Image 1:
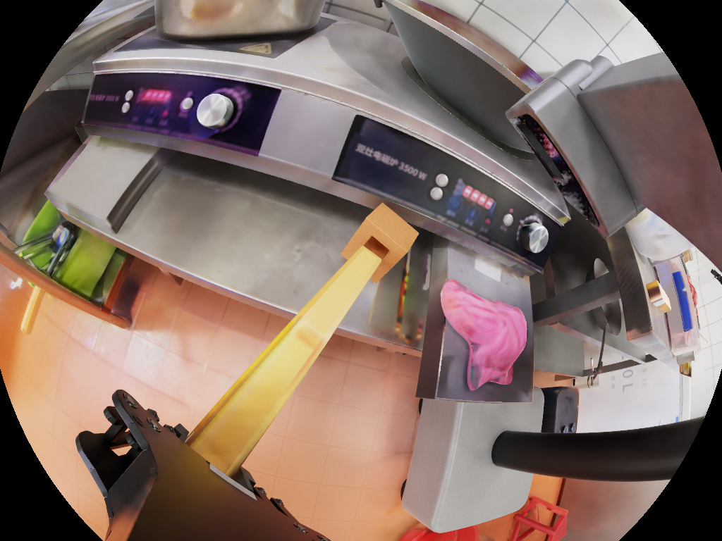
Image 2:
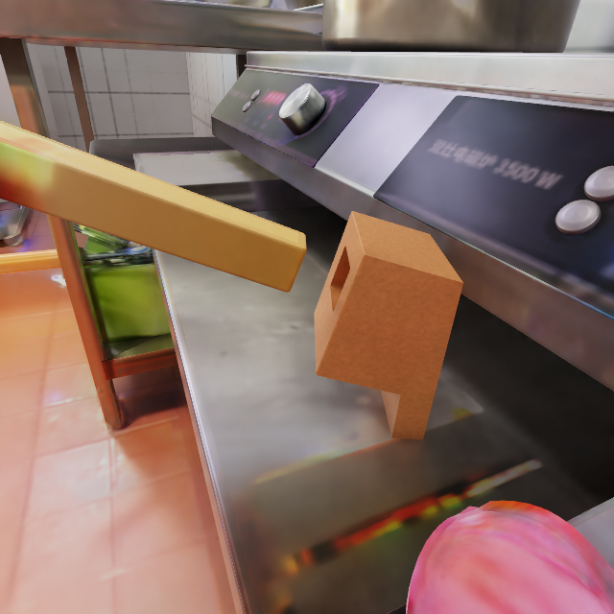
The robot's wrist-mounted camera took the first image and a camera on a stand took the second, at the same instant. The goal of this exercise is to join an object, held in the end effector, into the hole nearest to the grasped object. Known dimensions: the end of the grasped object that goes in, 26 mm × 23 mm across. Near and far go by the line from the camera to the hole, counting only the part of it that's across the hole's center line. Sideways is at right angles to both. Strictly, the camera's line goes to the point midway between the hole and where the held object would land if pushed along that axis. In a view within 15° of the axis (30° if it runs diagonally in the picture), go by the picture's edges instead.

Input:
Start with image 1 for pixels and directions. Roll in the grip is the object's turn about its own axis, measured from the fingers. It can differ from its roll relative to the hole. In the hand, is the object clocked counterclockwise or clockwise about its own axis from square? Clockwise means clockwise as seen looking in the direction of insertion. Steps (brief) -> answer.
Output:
Across its leading end, its midline runs from (357, 252) to (377, 266)
Square in the fingers, that would run from (359, 250) to (375, 267)
So it's rolled about 13° counterclockwise
=> counterclockwise
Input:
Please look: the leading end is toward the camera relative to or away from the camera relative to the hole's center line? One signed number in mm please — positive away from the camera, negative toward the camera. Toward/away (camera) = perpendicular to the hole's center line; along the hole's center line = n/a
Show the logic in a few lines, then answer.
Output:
Image 1: leading end at (367, 259), hole at (375, 250)
Image 2: leading end at (298, 263), hole at (339, 277)
Let g be the gap along the axis, d the offset away from image 1's camera, and s the offset to the right in image 1
s ≈ -0.6 mm
In image 1 it looks 12.2 mm out along the axis: 0.64 g + 0.76 d = 12.2
In image 2 it looks 20.3 mm out along the axis: 0.98 g + 0.08 d - 0.19 s = 20.3
Solving: g = 20.7 mm, d = -1.4 mm
=> -1.4
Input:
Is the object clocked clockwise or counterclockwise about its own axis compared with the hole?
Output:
counterclockwise
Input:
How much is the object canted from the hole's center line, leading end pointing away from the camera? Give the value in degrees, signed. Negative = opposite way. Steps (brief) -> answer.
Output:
Leading end at (367, 259)
50 mm back along its center line: (345, 287)
If it were straight, that would be at (343, 289)
The difference has a component of 2.8 px toward the camera
At about 0.72 px/mm, that's 2.8 / 0.72 = 3.9 mm
Its tail end leans asin(3.9 / 50) = 4° that way, so its leading end points away from the camera
=> 4
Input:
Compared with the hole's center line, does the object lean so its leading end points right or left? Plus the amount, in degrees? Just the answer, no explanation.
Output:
0 degrees
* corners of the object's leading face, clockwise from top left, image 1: (362, 244), (382, 258), (372, 273), (353, 259)
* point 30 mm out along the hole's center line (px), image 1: (363, 265)
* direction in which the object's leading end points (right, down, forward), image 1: [0.40, -0.52, 0.75]
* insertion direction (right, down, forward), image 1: [0.45, -0.56, 0.70]
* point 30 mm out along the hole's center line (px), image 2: (279, 261)
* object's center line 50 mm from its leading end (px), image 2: (194, 226)
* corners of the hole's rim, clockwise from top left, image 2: (345, 244), (350, 268), (332, 313), (330, 285)
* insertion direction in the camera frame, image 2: [0.96, 0.25, 0.15]
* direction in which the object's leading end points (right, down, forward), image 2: [0.93, 0.31, 0.19]
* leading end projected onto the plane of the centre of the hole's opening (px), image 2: (340, 274)
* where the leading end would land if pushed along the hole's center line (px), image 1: (375, 248)
